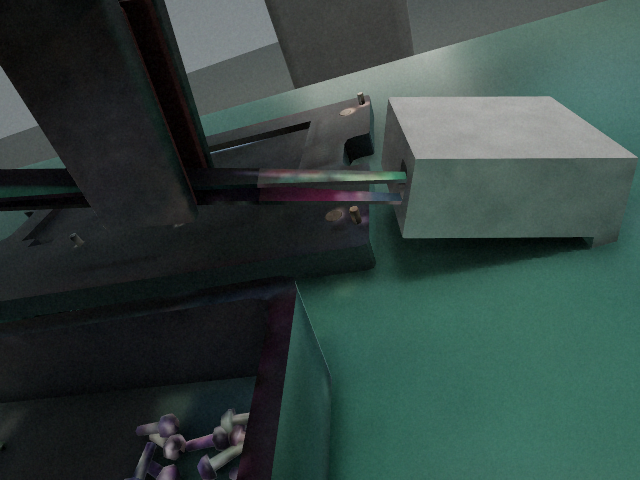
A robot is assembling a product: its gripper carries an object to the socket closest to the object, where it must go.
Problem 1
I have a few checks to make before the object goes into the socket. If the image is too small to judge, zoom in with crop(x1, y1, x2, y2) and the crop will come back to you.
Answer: crop(290, 130, 440, 280)
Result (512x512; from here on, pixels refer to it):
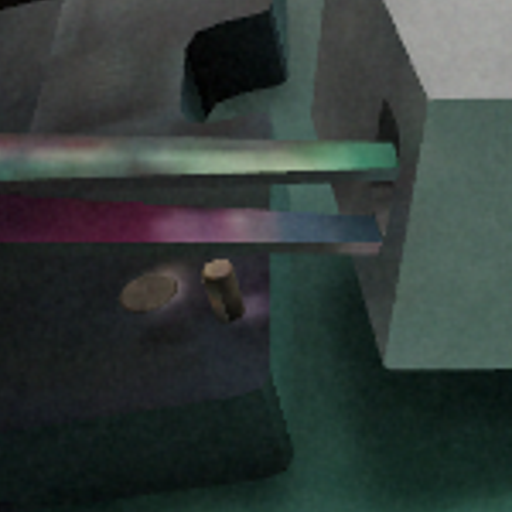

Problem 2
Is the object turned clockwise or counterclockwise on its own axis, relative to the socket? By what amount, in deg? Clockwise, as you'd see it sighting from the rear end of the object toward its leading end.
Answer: 6.4° clockwise

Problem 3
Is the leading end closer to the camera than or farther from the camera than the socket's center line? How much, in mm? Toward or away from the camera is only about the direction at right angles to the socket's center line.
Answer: 6.1 mm closer

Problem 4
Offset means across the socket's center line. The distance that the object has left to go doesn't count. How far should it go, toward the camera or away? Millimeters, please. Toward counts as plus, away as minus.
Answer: -6.1 mm

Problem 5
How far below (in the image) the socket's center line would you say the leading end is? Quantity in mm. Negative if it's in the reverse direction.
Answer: 2.5
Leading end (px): (386, 199)
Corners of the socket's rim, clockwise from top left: (383, 90), (401, 135), (384, 242), (368, 194)
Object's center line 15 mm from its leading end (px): (190, 197)
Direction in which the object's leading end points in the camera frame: [1.00, 0.00, 0.03]
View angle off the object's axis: 76.5°
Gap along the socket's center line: 1.1 mm
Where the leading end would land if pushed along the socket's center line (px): (401, 199)
